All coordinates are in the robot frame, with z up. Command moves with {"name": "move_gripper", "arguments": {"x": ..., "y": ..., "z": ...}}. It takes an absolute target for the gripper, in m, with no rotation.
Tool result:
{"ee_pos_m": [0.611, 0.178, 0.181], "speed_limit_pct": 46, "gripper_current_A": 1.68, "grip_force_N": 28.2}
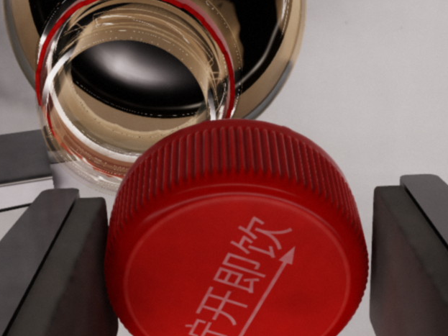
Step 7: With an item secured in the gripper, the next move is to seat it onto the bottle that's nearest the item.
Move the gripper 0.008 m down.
{"name": "move_gripper", "arguments": {"x": 0.611, "y": 0.178, "z": 0.173}}
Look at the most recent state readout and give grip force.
28.2 N
